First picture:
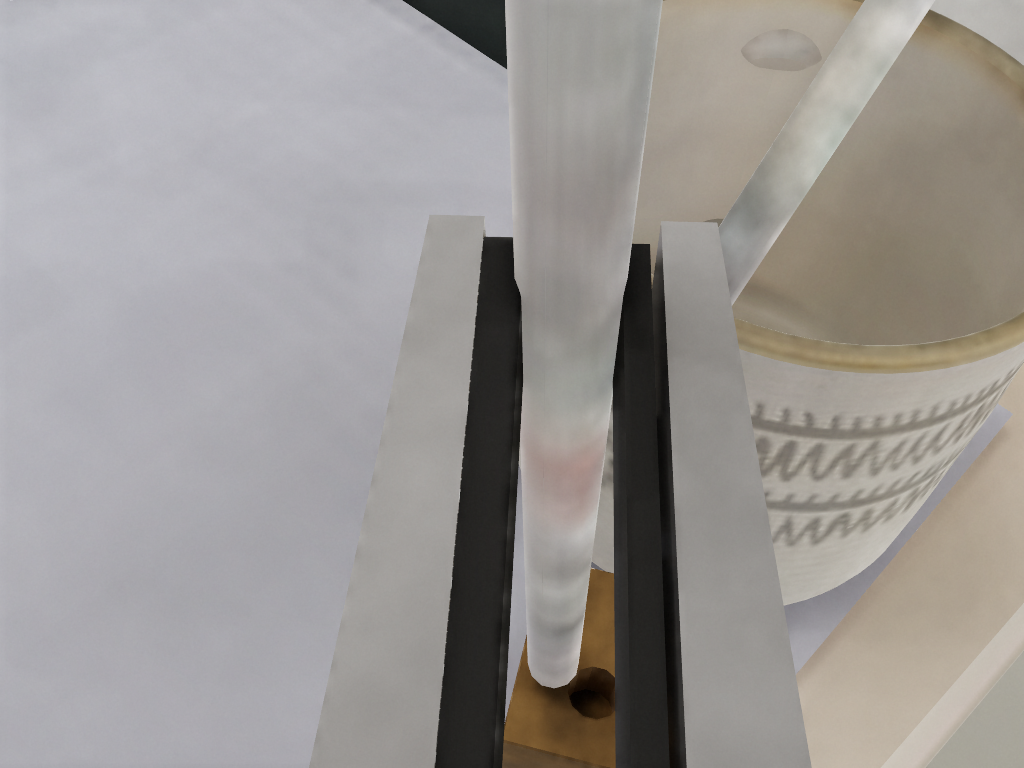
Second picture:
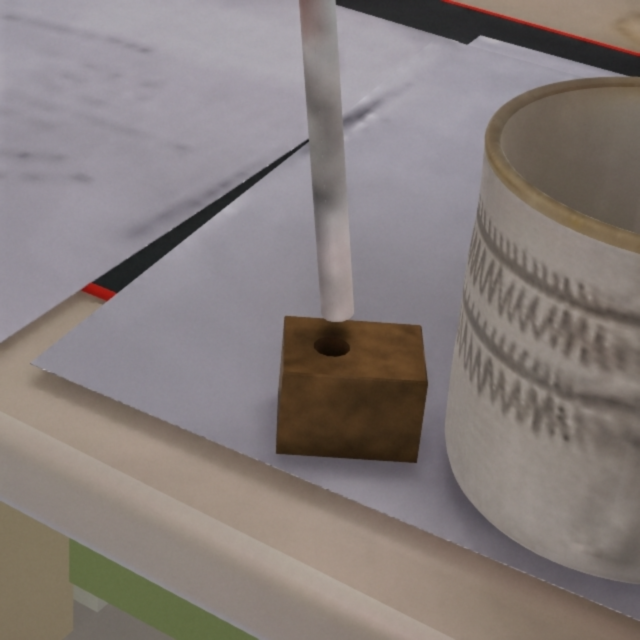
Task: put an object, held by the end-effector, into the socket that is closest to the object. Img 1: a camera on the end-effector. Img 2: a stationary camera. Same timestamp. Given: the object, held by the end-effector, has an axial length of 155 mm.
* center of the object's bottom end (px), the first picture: (553, 665)
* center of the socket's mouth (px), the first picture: (594, 692)
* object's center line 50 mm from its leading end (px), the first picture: (558, 556)
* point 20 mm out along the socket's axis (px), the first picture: (611, 642)
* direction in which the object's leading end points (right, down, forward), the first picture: [0.02, 0.48, 0.87]
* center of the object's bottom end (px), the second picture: (337, 316)
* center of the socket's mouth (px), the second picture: (331, 346)
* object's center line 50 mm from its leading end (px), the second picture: (324, 116)
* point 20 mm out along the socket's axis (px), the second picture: (339, 271)
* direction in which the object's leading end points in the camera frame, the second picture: [0.06, 0.88, 0.47]
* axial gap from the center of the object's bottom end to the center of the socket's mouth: 3.8 mm
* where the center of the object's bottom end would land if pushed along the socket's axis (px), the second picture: (336, 330)
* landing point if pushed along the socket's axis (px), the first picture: (551, 674)
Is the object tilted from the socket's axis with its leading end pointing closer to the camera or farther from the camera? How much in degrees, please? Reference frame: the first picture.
farther, 9°
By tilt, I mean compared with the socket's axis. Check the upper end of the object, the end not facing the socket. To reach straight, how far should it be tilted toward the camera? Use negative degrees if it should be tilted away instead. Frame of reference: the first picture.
-9°
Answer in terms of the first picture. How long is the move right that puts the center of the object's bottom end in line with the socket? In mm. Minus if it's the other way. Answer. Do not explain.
7.5
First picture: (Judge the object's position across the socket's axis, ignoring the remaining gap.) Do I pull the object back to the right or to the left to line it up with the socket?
right
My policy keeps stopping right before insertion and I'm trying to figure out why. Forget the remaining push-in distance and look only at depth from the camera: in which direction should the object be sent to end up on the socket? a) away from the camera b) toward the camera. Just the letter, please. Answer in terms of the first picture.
b
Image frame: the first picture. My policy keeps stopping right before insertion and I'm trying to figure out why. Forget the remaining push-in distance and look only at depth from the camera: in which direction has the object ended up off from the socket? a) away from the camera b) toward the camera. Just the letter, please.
a
